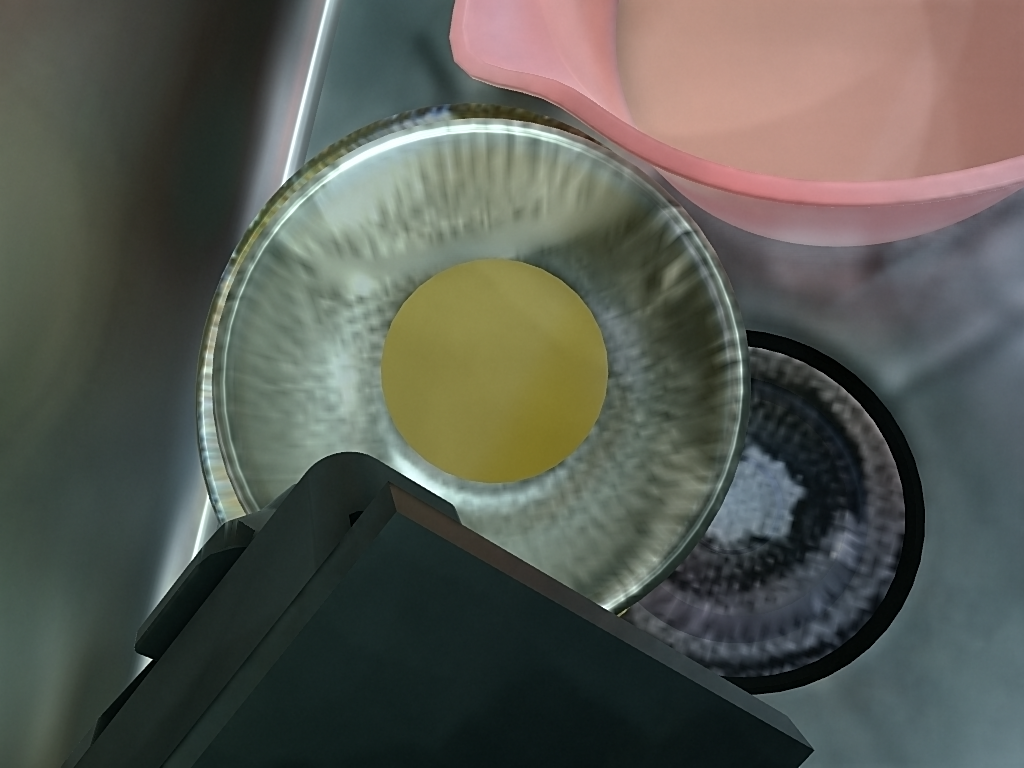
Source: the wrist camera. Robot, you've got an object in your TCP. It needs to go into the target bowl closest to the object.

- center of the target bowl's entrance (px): (425, 384)
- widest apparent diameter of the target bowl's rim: 556 px
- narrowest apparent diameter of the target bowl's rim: 498 px
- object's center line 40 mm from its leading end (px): (484, 378)
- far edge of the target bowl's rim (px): (208, 346)
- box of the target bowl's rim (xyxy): [204, 116, 705, 668]
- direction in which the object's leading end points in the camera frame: [-0.03, 0.14, 0.99]
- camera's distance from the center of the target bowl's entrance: 23.8 cm
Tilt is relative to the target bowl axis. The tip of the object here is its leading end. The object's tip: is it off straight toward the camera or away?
Away, by 21.0°.
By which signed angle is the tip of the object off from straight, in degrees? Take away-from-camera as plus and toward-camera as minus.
+21.0°
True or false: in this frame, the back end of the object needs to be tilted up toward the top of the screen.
False
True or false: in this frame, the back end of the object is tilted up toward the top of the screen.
True
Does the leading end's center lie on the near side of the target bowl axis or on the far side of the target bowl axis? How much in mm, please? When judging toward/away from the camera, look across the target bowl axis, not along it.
near side, 25 mm
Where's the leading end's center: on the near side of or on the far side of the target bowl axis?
near side
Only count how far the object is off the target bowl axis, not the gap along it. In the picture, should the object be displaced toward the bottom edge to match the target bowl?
No
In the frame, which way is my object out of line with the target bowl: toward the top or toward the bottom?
bottom
